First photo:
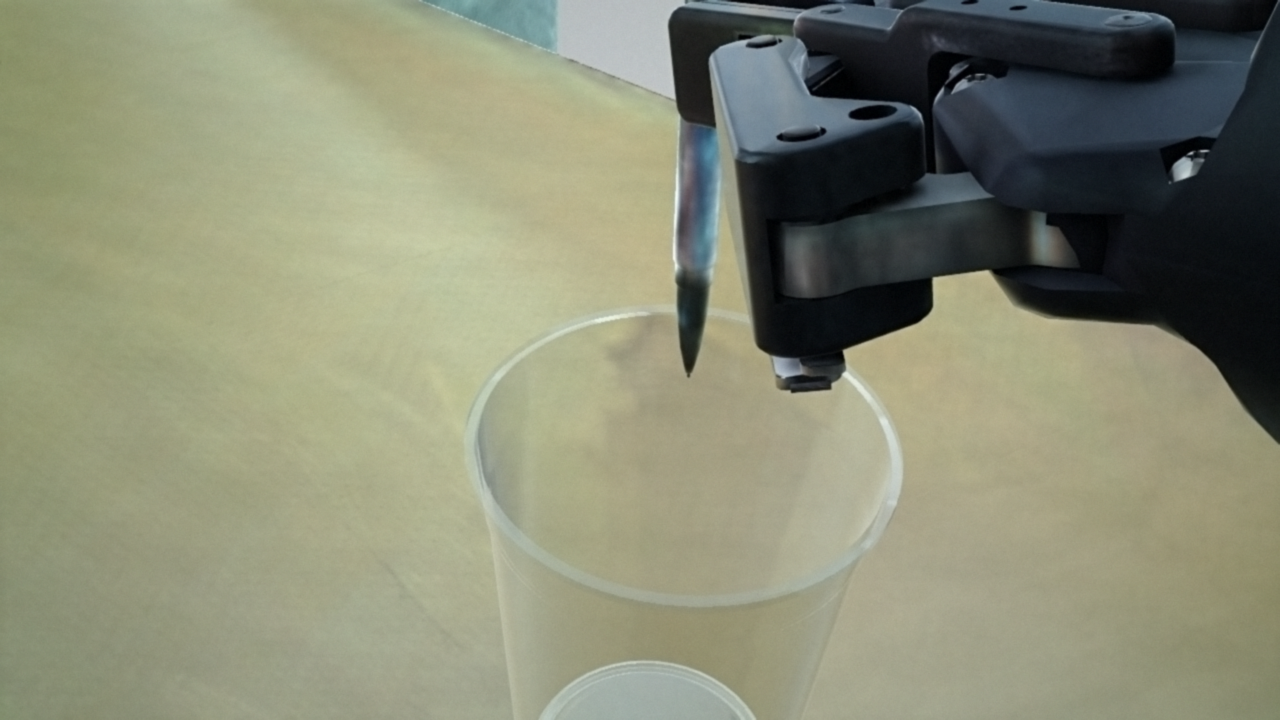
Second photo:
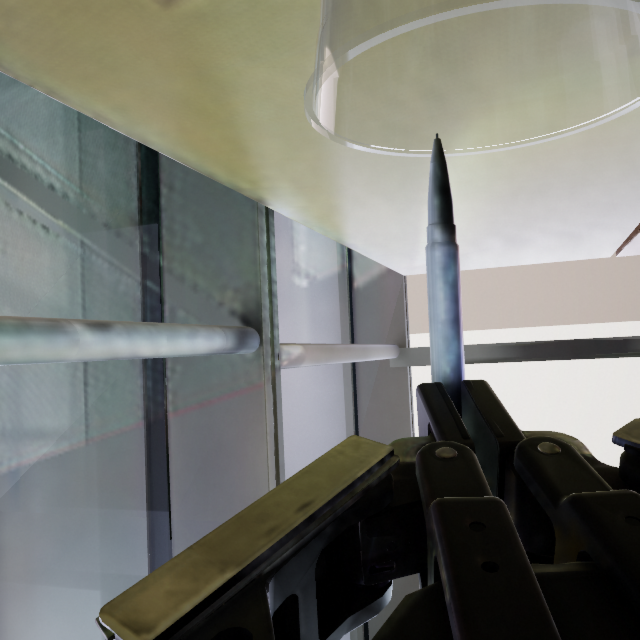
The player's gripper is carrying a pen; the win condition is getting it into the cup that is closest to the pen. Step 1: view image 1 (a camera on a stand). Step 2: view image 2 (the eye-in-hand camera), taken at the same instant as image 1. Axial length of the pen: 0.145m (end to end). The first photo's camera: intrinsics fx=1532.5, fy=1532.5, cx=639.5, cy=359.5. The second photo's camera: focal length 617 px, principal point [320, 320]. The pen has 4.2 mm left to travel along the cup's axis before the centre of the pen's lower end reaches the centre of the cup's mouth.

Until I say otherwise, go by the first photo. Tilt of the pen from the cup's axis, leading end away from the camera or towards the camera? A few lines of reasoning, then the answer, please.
If it were straight, the pen would be seen about 49° from end-on
It's seen about 52° from end-on
Its back end leans 52 - 49 = 3° away from the camera, so its leading end points towards the camera
So: Towards
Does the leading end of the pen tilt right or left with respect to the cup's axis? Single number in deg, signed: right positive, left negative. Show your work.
Leading end at [688, 376]
50 mm back along its center line: [700, 174]
If it were straight, that would be at [709, 181]
The difference has a component of 9.2 px left
At about 5.17 px/mm, that's 9.2 / 5.17 = 1.8 mm
Its back end leans asin(1.8 / 50) = 2° that way, so its leading end points right
So: 2
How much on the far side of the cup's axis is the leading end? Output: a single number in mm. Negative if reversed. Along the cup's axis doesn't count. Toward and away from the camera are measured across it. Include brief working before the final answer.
The first photo: leading end at [688, 376], cup at [684, 439]
The second photo: leading end at [436, 133], cup at [484, 99]
Let g be the gap along the axis, d the offset away from the first photo's camera, and s the offset to the right in the first photo
s ≈ -0.5 mm
In the first photo it looks 13.5 mm out along the axis: 0.73 g + 0.68 d = 13.5
In the second photo it looks -12.8 mm across the axis (right is positive): -0.86 d - 0.51 s = -12.8
Solving: g = 4.4 mm, d = 15.2 mm
So: 15.2
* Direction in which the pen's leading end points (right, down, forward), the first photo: [-0.03, 0.79, 0.61]
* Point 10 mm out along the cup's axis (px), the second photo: [486, 138]
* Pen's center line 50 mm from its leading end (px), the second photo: [444, 318]
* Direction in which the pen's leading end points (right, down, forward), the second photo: [-0.04, -1.00, -0.01]
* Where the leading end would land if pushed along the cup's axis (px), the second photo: [435, 118]
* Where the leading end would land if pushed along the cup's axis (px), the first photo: [687, 391]
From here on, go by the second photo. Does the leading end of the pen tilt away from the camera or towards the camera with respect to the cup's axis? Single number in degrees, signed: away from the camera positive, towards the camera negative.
-3
